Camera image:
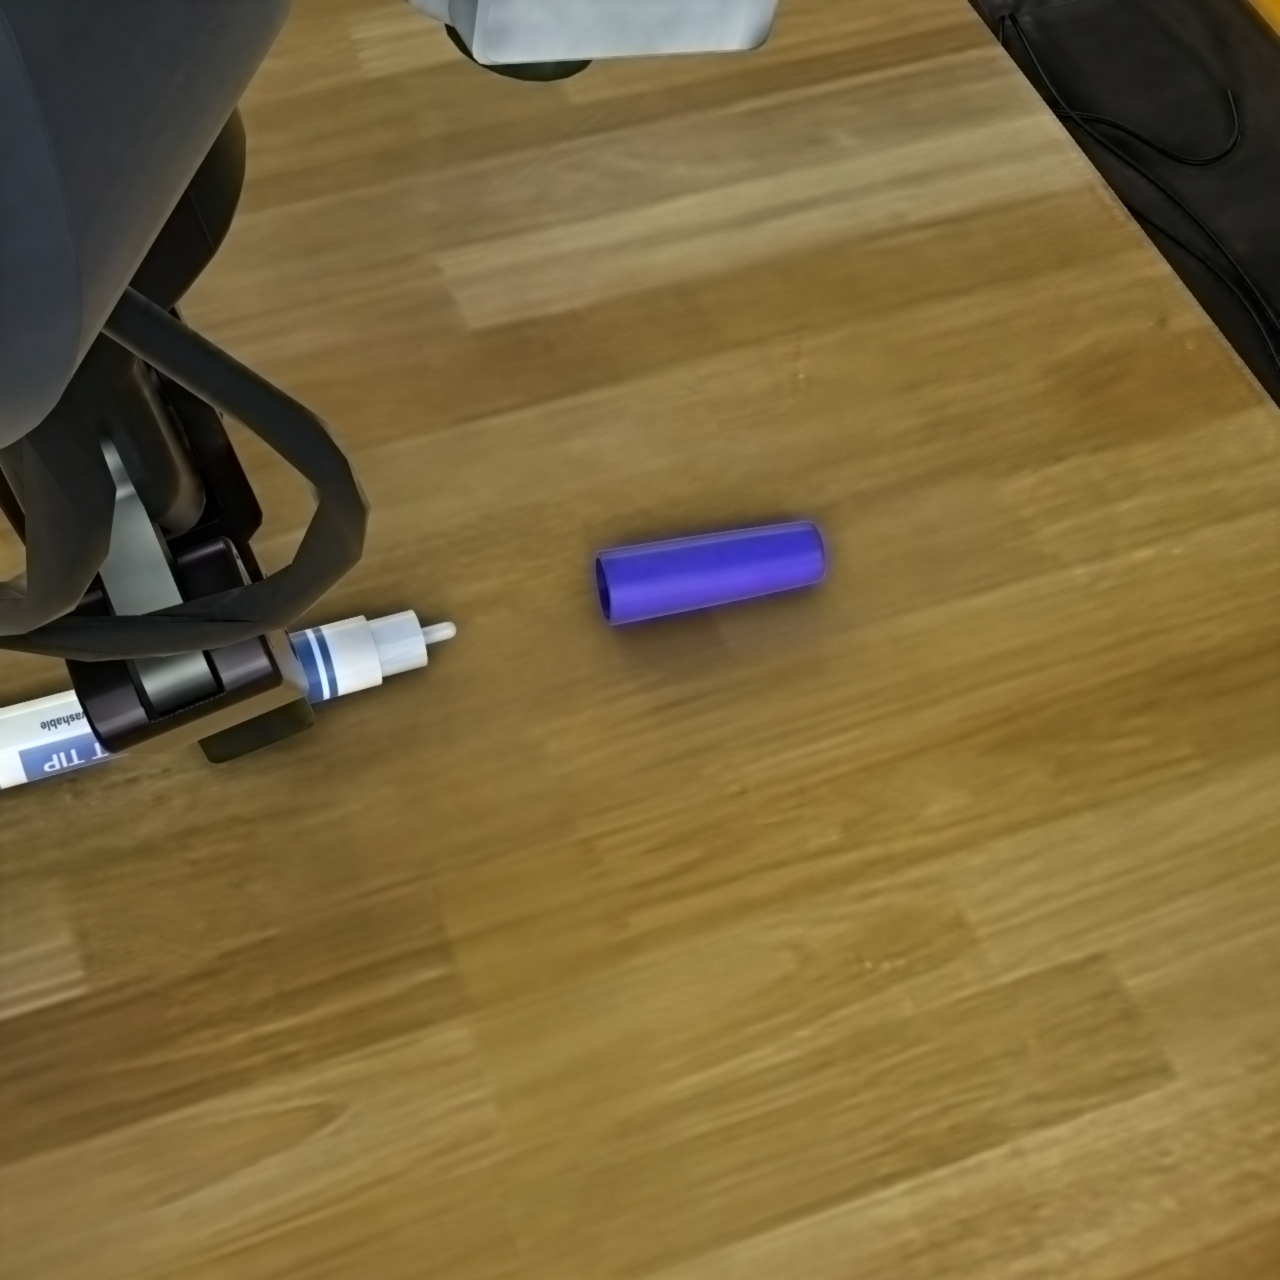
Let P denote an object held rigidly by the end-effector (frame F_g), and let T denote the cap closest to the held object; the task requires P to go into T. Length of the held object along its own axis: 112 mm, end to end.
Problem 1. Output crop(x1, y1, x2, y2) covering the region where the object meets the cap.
crop(210, 370, 710, 870)
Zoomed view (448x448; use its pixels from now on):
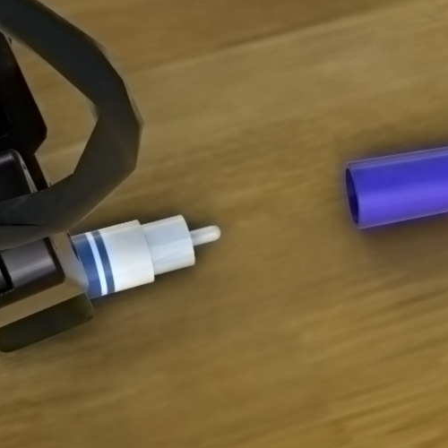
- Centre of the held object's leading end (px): [220, 231]
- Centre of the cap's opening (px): [352, 195]
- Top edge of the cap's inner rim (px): [347, 167]
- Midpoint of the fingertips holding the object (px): [38, 290]
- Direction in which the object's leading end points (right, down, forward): [0.93, -0.26, 0.26]
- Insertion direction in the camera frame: [0.97, -0.18, 0.16]
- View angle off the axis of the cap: 81 degrees
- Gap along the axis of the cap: 30 mm

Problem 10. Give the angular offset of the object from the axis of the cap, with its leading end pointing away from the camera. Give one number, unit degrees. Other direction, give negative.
6

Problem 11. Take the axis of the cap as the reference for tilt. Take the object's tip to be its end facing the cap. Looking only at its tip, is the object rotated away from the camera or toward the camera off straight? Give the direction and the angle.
Away from the camera, 6°

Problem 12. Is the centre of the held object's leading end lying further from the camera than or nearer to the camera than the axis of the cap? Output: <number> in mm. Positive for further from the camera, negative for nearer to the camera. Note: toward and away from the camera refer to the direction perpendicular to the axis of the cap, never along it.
1

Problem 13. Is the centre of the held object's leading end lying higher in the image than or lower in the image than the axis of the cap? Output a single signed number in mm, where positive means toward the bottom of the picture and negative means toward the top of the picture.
3

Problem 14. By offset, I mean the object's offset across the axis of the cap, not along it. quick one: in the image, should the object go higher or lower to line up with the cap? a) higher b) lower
a

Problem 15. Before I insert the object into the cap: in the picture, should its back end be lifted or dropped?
Lifted

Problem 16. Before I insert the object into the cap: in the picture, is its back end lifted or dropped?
Dropped
